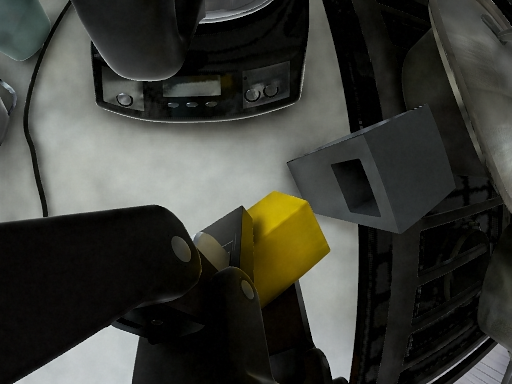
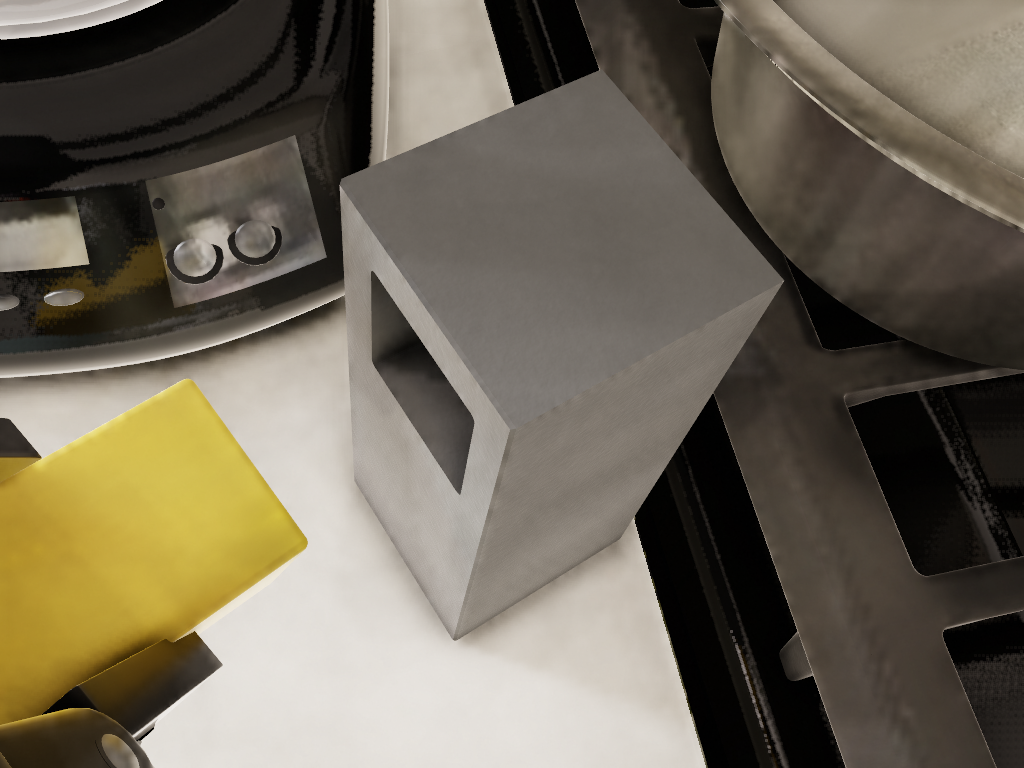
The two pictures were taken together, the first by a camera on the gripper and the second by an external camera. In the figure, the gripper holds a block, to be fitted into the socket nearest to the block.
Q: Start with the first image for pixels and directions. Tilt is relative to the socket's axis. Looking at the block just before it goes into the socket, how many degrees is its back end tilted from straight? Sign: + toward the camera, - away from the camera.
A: +5°

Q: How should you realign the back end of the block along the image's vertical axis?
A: Tilt it up

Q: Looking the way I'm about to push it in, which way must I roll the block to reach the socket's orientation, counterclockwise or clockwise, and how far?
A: Counterclockwise, 14°.

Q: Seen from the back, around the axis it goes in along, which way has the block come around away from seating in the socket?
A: Clockwise

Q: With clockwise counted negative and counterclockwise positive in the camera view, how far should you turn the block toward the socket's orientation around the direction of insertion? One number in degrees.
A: +14°
